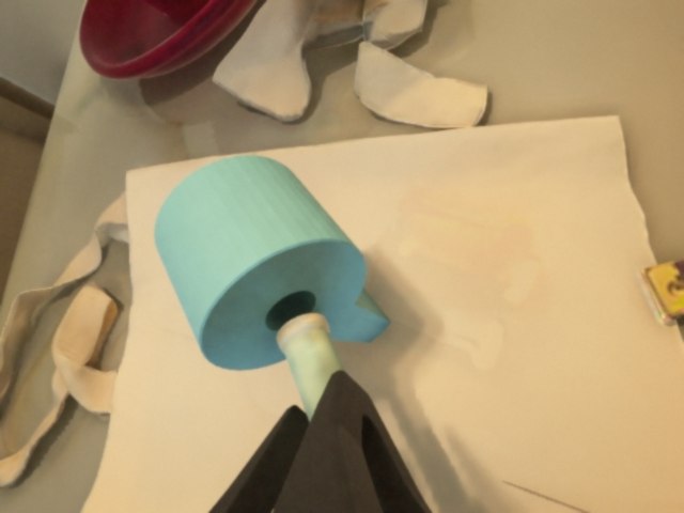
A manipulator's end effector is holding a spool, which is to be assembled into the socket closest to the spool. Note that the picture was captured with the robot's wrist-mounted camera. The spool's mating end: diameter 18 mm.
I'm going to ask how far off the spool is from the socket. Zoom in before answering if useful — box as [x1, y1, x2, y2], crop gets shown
[210, 260, 370, 420]
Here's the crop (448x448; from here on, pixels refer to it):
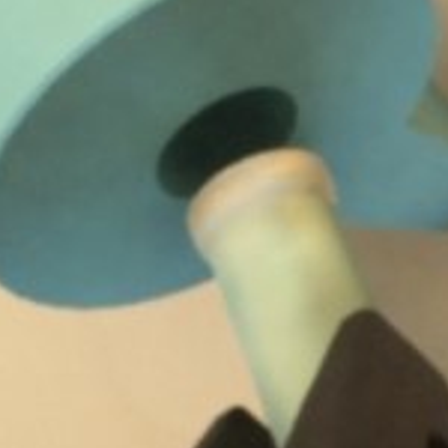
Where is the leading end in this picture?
(254, 188)
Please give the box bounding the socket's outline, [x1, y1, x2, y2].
[156, 86, 297, 198]
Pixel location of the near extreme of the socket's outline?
(205, 107)
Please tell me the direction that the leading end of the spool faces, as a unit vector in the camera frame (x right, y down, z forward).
[-0.39, -0.75, 0.54]
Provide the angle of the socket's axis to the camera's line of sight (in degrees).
58°
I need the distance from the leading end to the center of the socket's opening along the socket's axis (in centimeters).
0.36 cm
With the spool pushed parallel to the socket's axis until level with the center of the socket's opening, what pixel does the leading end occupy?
(240, 166)
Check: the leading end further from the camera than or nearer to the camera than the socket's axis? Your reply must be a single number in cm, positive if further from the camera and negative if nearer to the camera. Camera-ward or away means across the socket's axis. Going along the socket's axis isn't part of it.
0.61
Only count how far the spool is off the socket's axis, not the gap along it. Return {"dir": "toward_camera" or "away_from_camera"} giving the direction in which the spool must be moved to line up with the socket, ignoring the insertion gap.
{"dir": "toward_camera"}
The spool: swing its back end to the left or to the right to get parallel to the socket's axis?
Right
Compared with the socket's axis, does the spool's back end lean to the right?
No
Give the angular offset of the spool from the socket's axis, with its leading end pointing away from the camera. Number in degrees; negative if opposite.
-2
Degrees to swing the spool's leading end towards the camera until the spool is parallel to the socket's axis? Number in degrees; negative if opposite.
-2
